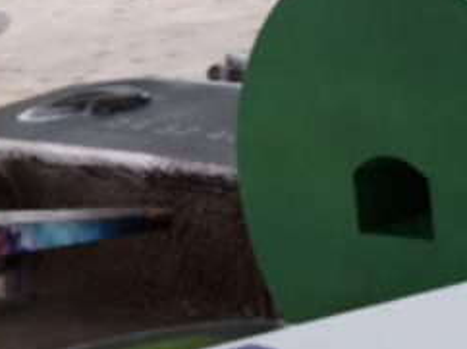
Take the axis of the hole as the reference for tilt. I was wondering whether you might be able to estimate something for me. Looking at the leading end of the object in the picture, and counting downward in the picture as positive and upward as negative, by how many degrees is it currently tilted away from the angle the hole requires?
+7.7°

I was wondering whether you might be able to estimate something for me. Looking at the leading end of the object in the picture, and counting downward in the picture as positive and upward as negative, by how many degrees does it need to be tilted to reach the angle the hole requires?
-7.7°

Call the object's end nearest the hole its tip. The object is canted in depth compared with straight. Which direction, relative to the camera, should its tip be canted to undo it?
Toward the camera

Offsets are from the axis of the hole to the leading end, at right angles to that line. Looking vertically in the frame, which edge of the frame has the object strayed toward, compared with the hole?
The top edge

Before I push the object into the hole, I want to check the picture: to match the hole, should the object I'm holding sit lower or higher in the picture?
lower

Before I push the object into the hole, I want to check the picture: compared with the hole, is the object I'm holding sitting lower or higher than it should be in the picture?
higher

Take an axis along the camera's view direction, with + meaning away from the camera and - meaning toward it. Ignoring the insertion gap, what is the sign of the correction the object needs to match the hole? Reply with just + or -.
-

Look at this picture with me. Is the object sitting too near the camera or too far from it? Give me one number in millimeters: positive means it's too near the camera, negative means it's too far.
-6.9 mm

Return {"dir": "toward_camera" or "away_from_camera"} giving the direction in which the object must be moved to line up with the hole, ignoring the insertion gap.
{"dir": "toward_camera"}
